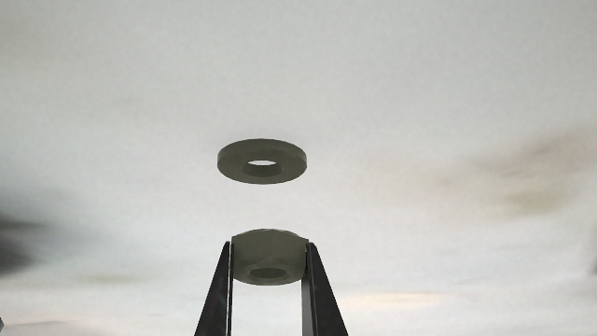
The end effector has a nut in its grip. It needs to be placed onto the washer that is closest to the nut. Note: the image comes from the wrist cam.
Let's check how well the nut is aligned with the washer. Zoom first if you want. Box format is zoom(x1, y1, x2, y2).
zoom(120, 80, 320, 280)
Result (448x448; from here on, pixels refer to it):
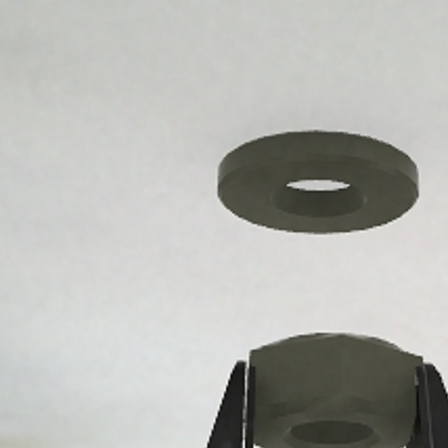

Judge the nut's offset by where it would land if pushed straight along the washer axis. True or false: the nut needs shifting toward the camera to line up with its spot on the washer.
True

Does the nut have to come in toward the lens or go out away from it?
in

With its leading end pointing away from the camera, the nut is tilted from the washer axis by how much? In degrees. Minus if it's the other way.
5.4

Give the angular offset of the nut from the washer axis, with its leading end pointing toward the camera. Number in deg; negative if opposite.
-5.4
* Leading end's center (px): (332, 362)
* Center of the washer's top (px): (318, 199)
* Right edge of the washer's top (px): (419, 200)
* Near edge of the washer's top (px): (318, 157)
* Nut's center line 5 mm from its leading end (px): (332, 419)
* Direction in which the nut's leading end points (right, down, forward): [-0.01, -0.88, 0.47]
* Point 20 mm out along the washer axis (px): (315, 427)
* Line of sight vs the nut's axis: 68.7 degrees
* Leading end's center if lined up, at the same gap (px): (315, 358)
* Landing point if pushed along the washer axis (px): (334, 203)
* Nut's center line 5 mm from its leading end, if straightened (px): (332, 421)
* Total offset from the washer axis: 0.2 cm
